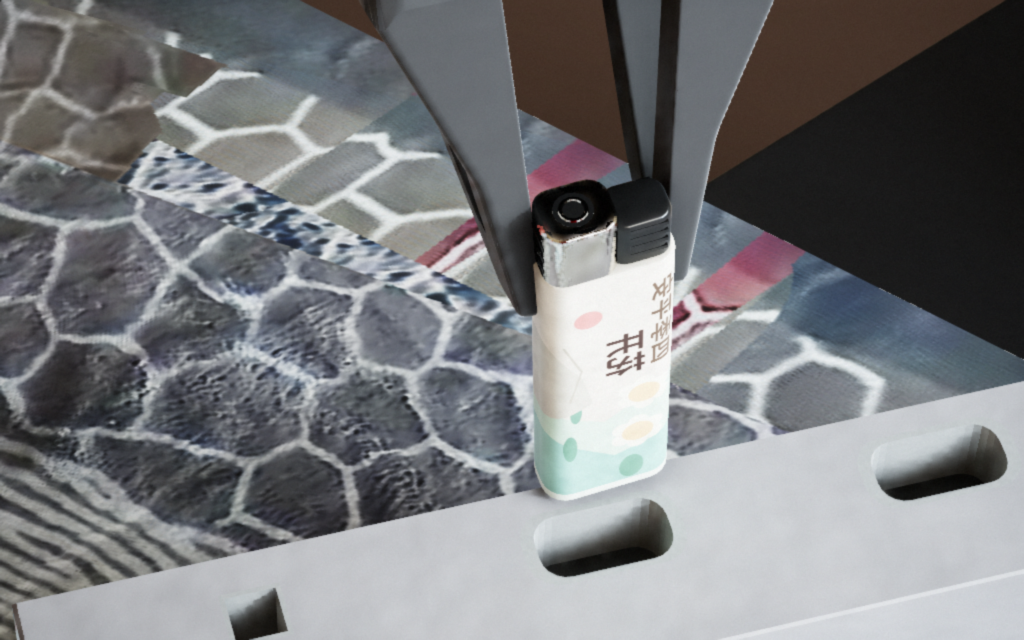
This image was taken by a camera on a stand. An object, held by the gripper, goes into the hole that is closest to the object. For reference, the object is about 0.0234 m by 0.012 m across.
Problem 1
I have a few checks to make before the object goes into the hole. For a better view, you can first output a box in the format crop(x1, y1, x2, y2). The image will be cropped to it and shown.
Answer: crop(400, 110, 930, 640)
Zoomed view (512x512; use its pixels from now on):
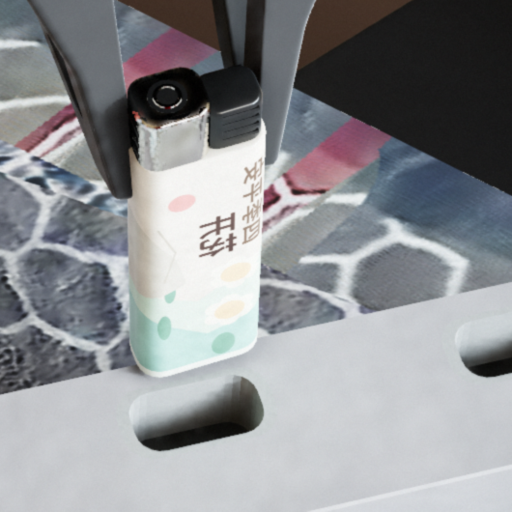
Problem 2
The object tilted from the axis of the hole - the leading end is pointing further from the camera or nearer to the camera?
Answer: Further
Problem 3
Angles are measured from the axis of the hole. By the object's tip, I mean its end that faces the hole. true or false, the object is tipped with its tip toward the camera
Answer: false
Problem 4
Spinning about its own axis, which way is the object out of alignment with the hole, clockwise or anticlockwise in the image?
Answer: It's out anticlockwise.
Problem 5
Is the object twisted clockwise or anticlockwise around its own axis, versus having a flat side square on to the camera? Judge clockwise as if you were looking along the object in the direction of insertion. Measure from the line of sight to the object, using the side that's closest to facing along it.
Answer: Anticlockwise
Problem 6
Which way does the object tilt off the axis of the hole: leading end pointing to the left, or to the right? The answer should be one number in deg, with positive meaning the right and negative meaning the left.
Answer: +2
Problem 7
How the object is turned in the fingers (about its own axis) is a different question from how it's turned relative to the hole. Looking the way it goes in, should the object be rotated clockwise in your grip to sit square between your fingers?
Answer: Yes
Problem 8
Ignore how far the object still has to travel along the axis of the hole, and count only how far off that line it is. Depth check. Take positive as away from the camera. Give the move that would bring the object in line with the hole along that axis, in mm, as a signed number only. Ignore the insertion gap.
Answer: -14.5
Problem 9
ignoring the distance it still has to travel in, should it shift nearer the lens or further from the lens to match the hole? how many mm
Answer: nearer the lens, 14.5 mm
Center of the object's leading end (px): [193, 341]
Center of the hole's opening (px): [196, 412]
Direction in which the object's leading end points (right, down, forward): [0.01, 0.55, 0.83]
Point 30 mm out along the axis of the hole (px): [204, 318]
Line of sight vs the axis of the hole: 33 deg
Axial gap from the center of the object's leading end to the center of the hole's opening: 0.0019 m
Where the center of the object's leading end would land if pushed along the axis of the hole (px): [193, 346]
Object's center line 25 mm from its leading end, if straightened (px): [199, 261]
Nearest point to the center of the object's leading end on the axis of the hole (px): [197, 407]
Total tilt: 4 deg
